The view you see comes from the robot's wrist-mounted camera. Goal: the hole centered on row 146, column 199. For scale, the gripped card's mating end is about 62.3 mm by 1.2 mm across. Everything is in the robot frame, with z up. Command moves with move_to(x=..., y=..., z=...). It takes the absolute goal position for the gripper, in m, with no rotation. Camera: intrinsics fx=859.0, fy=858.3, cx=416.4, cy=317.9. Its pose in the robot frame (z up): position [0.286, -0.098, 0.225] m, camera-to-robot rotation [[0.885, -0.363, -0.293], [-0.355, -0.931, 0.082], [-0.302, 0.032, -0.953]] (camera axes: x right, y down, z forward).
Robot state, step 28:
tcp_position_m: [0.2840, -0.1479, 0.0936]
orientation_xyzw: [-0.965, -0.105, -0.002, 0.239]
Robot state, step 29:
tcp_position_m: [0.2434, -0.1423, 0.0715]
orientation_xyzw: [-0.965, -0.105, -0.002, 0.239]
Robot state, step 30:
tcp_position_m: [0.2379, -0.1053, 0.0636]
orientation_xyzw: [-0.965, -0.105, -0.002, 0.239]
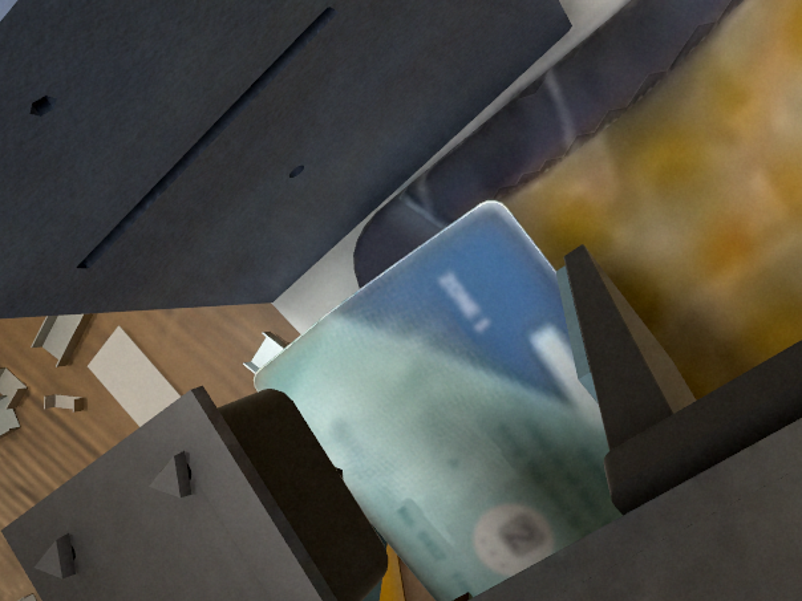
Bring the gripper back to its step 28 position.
move_to(x=0.2840, y=-0.1479, z=0.0936)
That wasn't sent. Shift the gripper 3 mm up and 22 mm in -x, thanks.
move_to(x=0.2159, y=-0.1053, z=0.0666)
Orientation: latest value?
[-0.965, -0.105, -0.002, 0.239]
